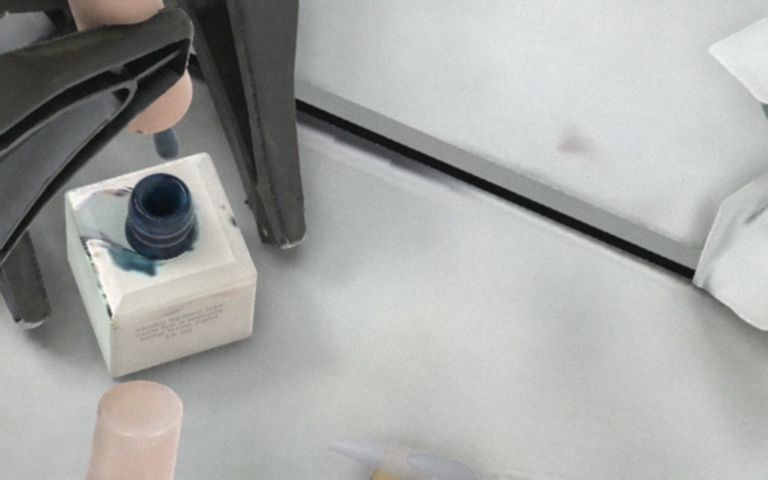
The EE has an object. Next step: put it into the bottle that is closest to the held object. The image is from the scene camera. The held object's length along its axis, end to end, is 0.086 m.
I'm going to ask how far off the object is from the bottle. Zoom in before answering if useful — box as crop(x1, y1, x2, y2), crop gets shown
crop(40, 50, 250, 260)
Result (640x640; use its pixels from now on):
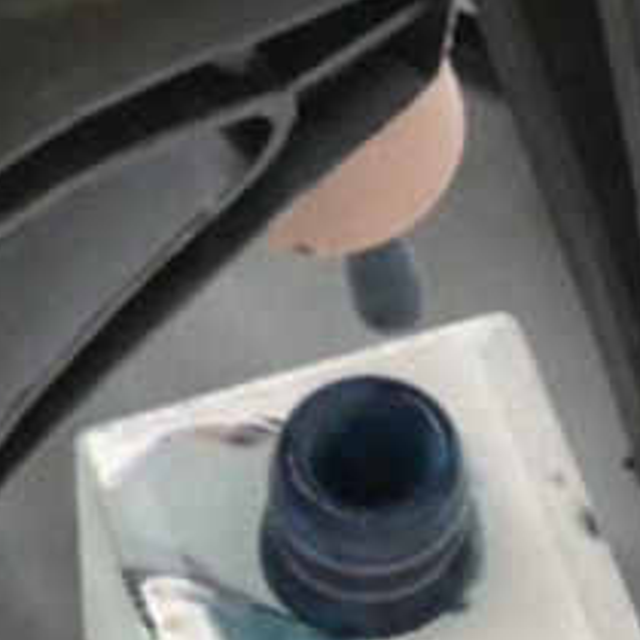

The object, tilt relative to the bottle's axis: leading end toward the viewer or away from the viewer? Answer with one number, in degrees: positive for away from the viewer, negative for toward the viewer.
+6

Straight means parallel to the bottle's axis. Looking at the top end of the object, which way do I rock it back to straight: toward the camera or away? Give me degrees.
Away from the camera, 6°

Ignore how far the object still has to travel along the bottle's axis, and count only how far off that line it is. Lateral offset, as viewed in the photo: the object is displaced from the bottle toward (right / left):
Right

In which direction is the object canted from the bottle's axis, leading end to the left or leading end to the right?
right

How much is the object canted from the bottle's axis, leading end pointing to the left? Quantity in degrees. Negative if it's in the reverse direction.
-9

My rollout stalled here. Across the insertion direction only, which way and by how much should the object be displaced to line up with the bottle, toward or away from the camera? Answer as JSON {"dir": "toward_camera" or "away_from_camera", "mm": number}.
{"dir": "toward_camera", "mm": 2}

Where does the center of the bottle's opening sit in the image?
(369, 449)

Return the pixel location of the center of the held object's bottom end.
(393, 310)

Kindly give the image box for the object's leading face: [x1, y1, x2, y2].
[357, 276, 429, 343]

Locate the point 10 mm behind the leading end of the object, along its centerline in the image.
(368, 242)

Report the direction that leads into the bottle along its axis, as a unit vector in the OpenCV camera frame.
[-0.09, 0.47, 0.88]

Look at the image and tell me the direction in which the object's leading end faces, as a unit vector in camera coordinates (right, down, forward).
[0.07, 0.37, 0.93]

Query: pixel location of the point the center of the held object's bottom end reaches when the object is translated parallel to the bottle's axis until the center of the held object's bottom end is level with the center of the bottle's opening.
(390, 414)

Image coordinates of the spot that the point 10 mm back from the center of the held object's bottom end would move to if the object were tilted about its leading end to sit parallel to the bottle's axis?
(395, 225)
